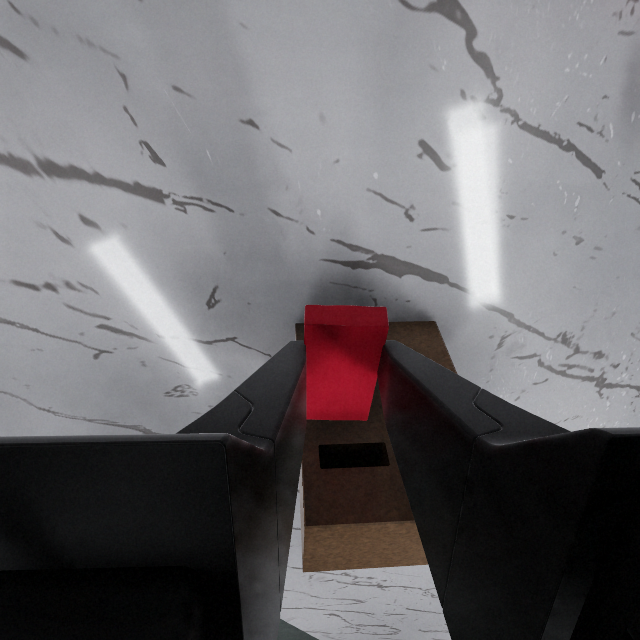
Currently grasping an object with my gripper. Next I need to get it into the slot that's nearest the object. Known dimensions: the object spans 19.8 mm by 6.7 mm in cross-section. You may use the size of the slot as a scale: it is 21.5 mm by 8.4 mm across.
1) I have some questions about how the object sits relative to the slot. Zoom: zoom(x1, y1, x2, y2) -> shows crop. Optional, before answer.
zoom(210, 260, 470, 520)
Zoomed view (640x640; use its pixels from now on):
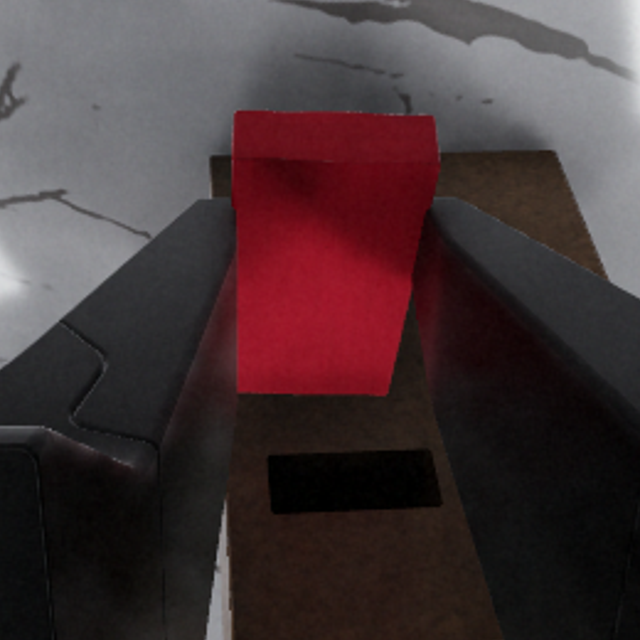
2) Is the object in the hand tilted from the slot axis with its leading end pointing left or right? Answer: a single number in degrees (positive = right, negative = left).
-1
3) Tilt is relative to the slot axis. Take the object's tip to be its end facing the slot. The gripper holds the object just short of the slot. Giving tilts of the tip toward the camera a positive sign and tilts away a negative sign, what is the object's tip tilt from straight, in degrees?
-7°
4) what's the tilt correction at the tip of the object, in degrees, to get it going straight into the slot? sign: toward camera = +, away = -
+7°
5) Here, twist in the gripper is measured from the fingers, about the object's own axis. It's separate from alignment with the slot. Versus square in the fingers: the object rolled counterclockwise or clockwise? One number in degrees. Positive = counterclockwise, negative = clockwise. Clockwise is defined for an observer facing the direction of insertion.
-2
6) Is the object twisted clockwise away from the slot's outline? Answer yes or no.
Yes
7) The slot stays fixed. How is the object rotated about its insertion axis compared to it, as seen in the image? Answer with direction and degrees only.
clockwise 4 degrees
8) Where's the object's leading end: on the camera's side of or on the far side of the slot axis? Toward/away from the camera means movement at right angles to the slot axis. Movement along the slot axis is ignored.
Far side
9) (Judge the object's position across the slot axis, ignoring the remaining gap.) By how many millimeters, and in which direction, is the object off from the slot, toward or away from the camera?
7 mm away from the camera
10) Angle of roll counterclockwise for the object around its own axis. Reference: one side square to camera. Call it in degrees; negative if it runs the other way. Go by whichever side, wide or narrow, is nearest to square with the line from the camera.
7
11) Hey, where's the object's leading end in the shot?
(307, 372)
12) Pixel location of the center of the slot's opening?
(353, 480)
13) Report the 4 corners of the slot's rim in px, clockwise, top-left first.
(266, 455), (431, 448), (443, 506), (271, 514)
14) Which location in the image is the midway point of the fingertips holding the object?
(308, 247)
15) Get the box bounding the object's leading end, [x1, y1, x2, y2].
[227, 347, 388, 397]
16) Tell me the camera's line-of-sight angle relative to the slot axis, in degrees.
33°
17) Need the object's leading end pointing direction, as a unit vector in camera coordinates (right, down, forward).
[-0.04, 0.67, 0.74]
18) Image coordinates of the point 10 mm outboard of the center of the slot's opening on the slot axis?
(361, 434)
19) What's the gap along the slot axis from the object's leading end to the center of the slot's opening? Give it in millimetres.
11 mm
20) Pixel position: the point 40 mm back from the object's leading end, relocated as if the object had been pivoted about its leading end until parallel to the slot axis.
(332, 124)
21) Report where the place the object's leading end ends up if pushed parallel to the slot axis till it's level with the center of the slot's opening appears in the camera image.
(302, 426)
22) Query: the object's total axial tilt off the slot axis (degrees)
7°
